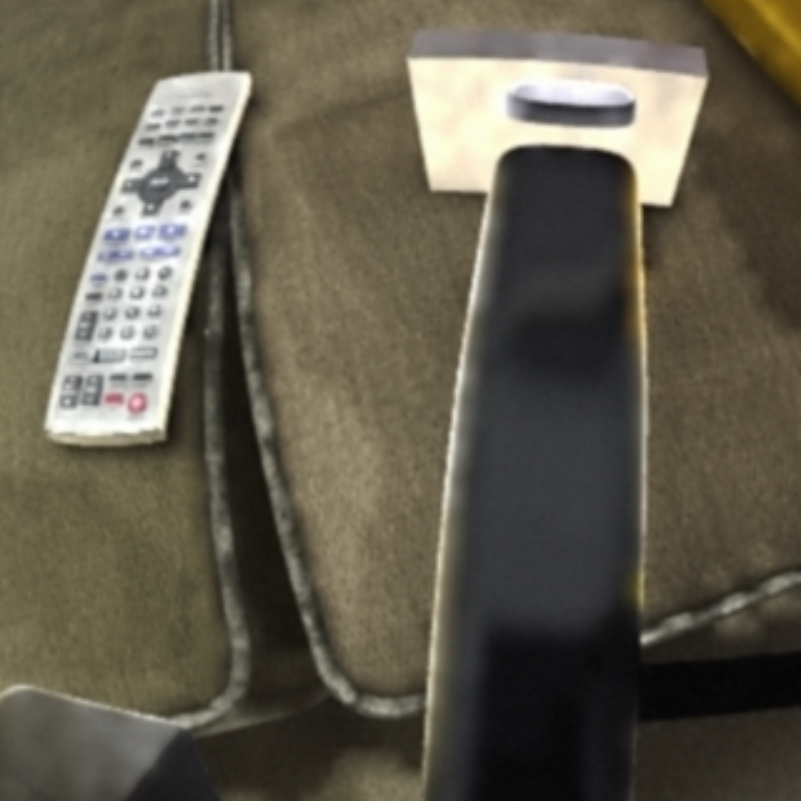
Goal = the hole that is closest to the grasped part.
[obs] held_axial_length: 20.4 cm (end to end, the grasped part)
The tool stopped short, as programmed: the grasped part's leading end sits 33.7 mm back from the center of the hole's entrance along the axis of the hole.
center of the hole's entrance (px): (570, 104)
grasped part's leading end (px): (566, 160)
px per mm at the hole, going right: 3.0
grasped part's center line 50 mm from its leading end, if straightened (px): (557, 301)
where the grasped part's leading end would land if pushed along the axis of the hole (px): (571, 88)

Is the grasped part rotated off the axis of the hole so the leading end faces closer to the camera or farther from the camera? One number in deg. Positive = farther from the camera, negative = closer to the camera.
-1.5

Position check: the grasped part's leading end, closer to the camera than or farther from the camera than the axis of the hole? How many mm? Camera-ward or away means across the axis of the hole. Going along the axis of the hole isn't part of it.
closer, 7 mm

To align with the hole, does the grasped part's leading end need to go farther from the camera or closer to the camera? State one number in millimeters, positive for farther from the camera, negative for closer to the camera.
7
